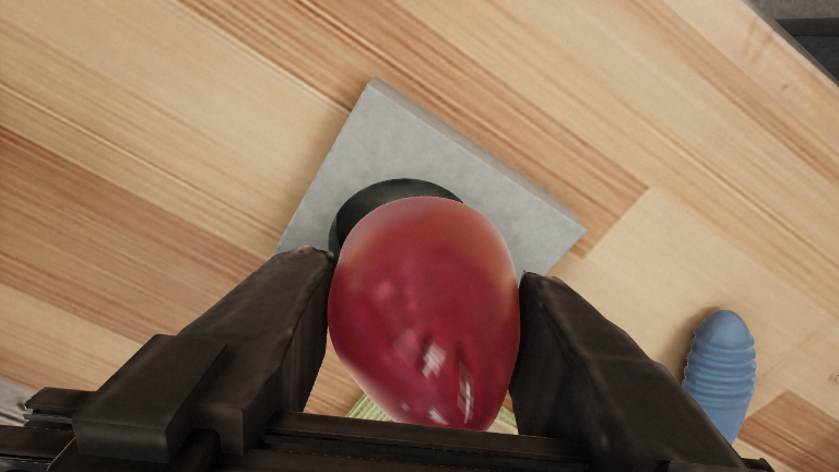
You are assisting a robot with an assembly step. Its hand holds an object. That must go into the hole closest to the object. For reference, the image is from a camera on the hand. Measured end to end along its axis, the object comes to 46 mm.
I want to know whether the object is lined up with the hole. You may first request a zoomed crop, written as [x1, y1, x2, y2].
[250, 92, 630, 472]
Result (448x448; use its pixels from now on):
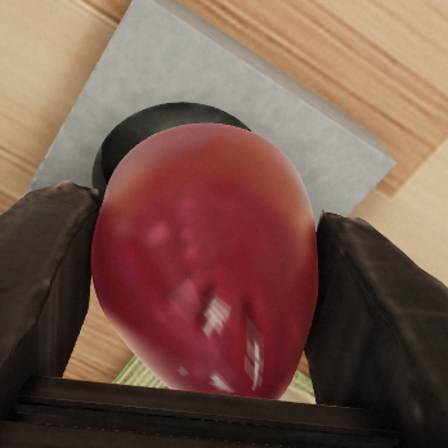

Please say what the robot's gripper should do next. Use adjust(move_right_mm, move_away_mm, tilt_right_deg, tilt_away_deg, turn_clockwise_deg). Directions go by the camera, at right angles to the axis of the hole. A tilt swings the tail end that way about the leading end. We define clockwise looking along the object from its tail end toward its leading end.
adjust(-5.6, 2.6, 1, 0, 0)
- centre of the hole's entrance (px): [181, 186]
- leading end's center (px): [205, 214]
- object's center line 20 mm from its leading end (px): [203, 275]
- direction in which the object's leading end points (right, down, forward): [0.02, -0.45, 0.89]
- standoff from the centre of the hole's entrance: 17 mm
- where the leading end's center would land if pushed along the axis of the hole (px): [205, 177]
